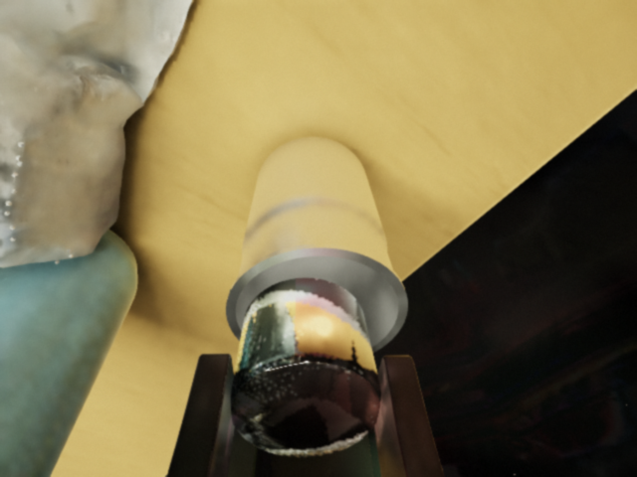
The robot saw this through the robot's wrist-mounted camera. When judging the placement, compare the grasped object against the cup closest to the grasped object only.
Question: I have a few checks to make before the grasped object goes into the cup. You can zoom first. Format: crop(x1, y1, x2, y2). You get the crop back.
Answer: crop(160, 177, 460, 477)
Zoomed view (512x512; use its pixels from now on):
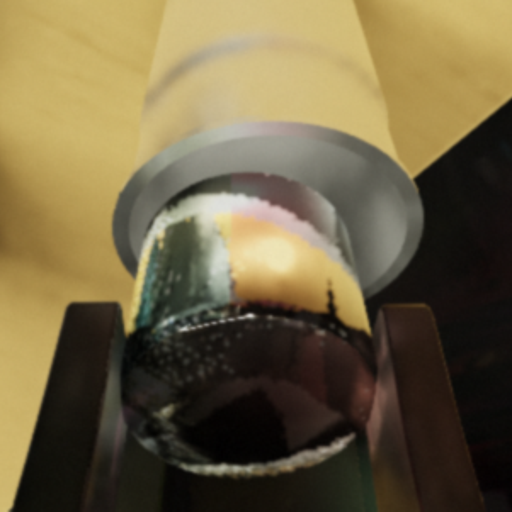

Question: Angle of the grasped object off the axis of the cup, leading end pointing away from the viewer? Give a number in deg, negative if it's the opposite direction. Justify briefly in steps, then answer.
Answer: If it were straight, the grasped object would be seen about 52° from end-on
It's seen about 42° from end-on
Its rear end leans 52 - 42 = 10° toward the viewer, so its leading end points away from the viewer
Answer: 10
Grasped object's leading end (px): [246, 253]
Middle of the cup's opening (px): [268, 236]
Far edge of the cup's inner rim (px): [269, 315]
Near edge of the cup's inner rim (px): [268, 132]
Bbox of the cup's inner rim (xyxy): [128, 134, 405, 315]
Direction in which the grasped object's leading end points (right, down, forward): [-0.05, -0.48, 0.88]
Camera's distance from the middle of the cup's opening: 12.1 cm
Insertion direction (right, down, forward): [-0.04, -0.62, 0.78]
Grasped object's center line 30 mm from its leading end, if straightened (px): [248, 421]
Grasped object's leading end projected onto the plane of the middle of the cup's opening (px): [246, 235]
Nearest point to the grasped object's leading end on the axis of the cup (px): [269, 255]
